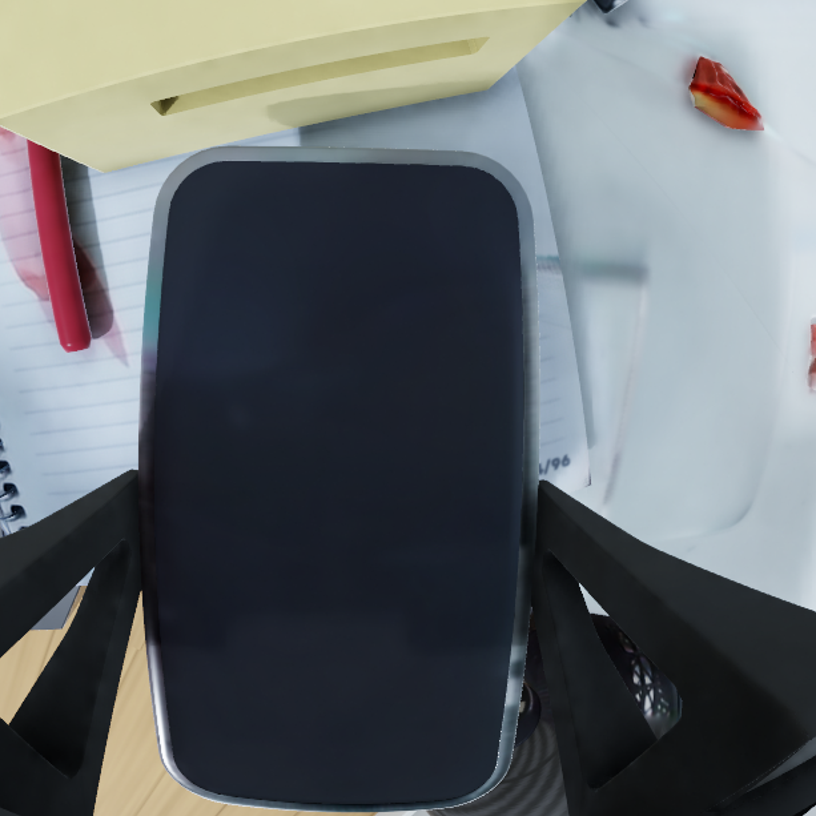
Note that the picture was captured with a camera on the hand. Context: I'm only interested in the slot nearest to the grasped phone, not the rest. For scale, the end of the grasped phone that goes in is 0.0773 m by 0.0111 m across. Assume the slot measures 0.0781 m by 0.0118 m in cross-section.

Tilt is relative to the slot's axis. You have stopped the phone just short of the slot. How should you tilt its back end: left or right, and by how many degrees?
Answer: Right, 14°
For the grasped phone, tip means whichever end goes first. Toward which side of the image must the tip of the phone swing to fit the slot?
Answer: Left
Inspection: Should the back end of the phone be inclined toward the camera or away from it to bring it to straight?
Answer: The back end should be inclined 13° away from the camera.
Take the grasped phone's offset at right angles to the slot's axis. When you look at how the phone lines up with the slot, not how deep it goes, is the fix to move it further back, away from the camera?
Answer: Yes
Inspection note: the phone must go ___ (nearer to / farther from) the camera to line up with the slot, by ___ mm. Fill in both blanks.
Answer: Farther from, 4.6 mm
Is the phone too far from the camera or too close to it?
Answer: Too close to the camera, by 4.6 mm.
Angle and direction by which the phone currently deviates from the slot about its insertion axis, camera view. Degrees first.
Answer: 3° counterclockwise
